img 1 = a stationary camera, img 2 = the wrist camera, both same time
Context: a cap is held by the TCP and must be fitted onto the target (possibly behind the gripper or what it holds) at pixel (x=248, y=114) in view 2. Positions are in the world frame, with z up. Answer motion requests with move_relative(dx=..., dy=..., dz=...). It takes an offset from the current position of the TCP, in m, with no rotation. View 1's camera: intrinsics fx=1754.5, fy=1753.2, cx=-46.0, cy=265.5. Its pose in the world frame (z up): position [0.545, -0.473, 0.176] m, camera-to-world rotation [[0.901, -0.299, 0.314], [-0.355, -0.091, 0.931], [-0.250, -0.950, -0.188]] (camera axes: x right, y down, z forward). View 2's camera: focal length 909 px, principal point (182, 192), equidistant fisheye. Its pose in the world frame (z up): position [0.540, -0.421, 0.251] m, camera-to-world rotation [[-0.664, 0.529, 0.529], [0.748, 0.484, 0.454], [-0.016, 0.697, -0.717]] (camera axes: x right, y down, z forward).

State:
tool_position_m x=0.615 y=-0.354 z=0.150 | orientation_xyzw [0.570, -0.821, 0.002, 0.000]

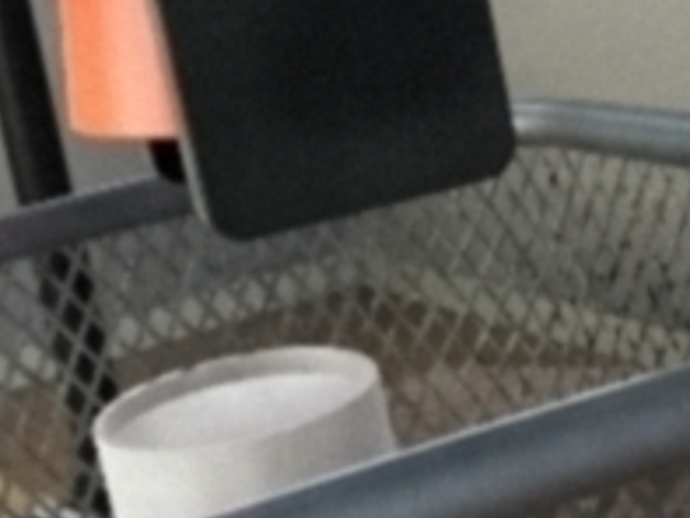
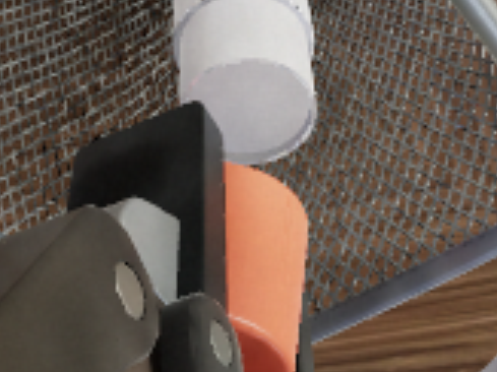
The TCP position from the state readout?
x=0.615 y=-0.354 z=0.150
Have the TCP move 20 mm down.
move_relative(dx=0.000, dy=0.000, dz=-0.020)
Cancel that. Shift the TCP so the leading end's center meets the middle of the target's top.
move_relative(dx=-0.006, dy=0.002, dz=-0.022)
